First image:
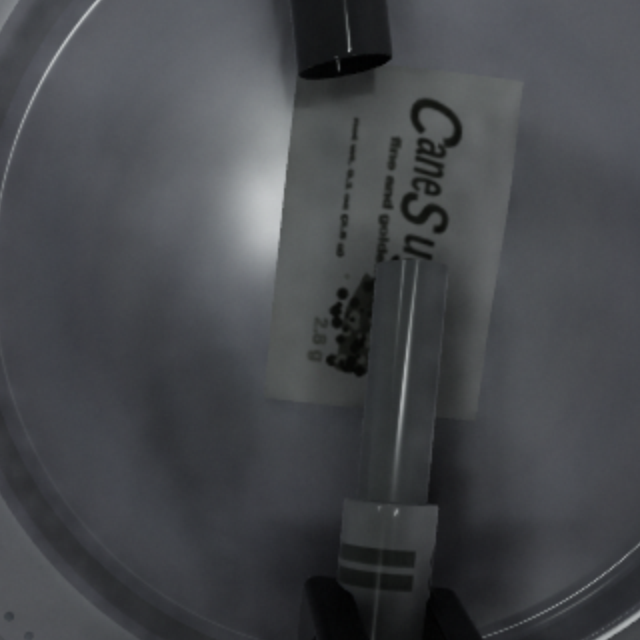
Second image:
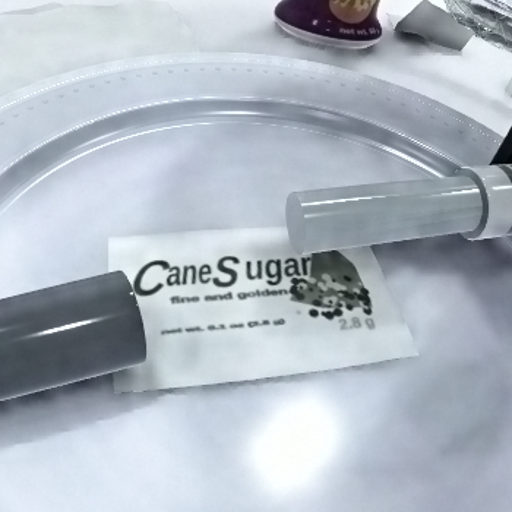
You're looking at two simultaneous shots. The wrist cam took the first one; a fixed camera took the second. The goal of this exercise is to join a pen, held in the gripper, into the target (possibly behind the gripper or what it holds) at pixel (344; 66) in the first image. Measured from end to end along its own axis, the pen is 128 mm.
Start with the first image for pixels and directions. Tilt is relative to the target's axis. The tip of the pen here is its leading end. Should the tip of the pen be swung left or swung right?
It should be swung left.

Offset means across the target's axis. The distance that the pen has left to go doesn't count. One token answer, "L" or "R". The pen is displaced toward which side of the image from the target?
R

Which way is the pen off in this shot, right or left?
It's off to the right.

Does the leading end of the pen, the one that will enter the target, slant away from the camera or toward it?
away

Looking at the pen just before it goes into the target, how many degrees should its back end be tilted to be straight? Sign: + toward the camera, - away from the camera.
-9°

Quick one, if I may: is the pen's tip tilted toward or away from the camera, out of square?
Away

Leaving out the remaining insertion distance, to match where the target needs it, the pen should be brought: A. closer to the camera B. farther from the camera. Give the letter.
B
